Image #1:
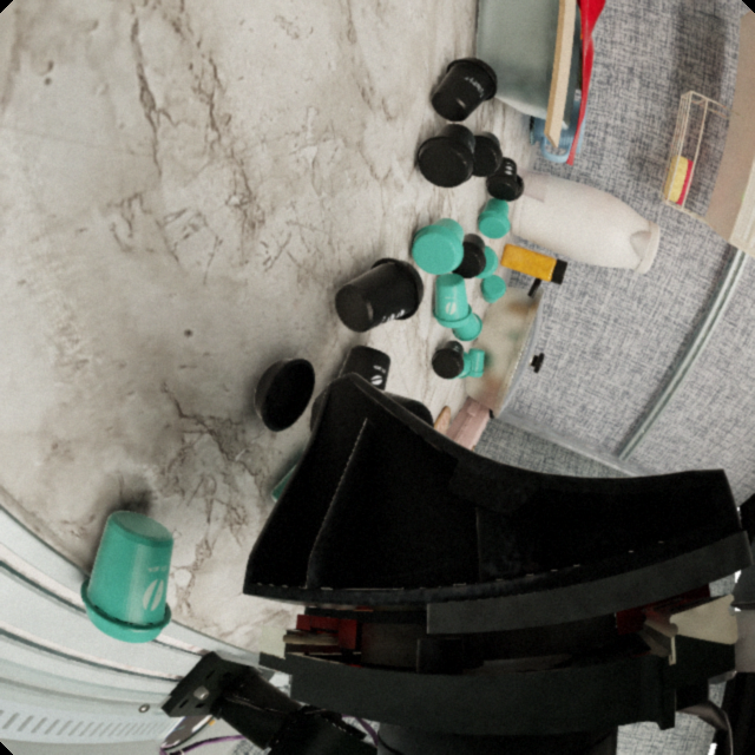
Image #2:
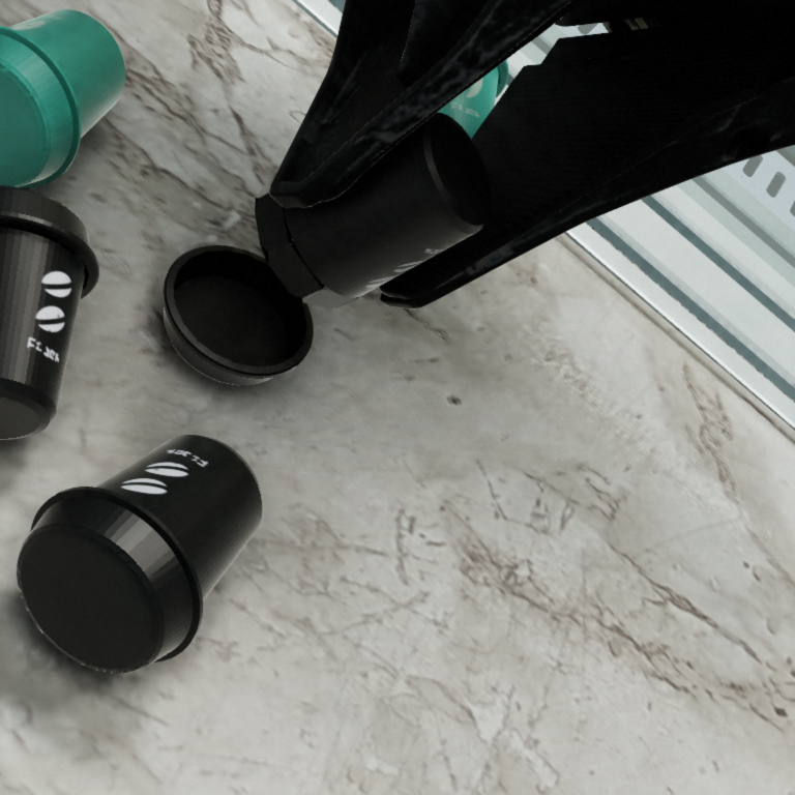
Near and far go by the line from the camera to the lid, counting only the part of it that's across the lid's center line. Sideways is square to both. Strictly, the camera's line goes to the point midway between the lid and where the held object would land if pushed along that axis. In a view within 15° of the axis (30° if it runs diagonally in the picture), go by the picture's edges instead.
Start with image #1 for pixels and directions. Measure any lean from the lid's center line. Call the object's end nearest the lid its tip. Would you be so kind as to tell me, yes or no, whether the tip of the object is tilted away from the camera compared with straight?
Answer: Yes
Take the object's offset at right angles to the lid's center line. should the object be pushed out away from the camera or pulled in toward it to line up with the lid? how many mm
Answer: pushed out away from the camera, 2.9 mm
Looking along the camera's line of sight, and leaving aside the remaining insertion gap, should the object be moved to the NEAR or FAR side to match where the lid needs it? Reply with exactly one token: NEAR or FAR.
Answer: FAR
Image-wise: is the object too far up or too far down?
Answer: Too far up
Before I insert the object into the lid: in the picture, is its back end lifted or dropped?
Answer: Lifted
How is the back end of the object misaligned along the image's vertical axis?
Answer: Tilted up
